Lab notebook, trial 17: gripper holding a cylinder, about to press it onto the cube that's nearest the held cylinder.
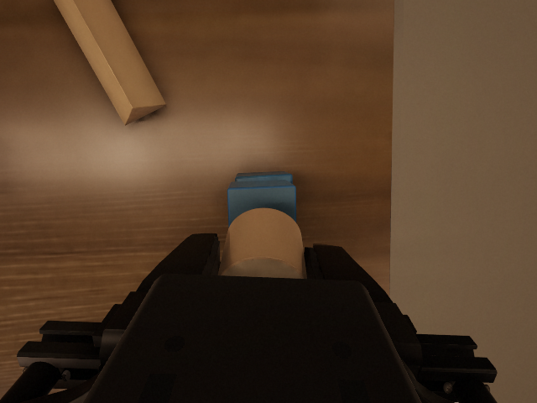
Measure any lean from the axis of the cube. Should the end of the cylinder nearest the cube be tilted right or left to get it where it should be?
left

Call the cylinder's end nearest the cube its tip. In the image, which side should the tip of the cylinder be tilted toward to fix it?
Left

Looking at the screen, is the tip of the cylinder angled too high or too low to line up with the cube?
Too high

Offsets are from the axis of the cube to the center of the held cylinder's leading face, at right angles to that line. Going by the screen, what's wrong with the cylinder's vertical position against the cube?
It's low
